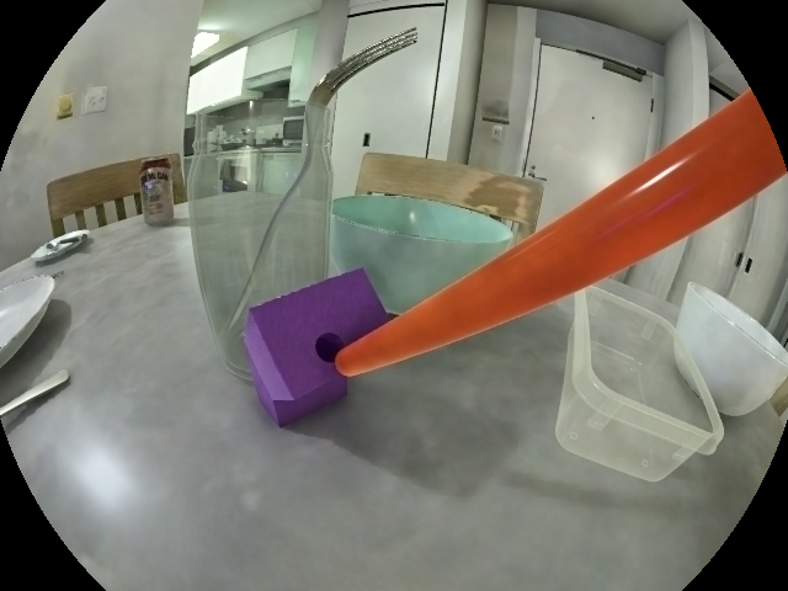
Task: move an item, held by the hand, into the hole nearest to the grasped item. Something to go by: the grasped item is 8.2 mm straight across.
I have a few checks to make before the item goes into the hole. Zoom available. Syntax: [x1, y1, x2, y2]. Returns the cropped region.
[300, 280, 430, 410]
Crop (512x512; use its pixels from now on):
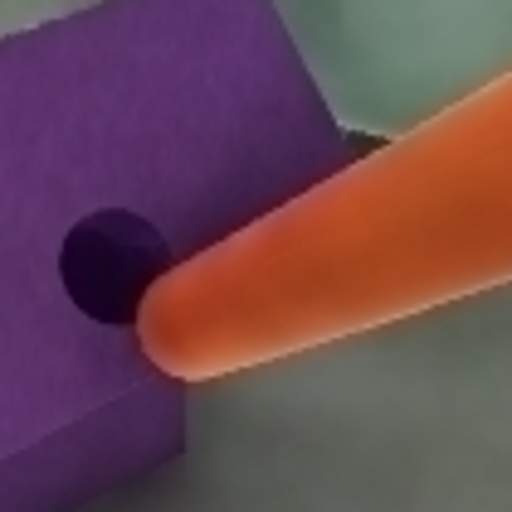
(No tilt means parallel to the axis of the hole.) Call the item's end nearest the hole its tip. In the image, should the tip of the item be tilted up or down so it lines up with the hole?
up
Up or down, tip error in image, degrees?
Down 2°
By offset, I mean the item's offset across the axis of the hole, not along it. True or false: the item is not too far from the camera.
False
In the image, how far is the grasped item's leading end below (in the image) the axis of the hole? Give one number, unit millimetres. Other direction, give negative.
6
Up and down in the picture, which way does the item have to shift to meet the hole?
Up
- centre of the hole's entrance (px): [117, 266]
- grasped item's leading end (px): [189, 324]
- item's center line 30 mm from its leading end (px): [407, 227]
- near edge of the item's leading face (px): [141, 346]
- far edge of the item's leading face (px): [235, 303]
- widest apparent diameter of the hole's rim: 120 px
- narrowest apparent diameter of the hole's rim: 110 px
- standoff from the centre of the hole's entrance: 3 mm
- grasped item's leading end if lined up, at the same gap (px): [131, 259]
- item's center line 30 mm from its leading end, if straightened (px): [416, 242]
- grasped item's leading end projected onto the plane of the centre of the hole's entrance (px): [173, 330]
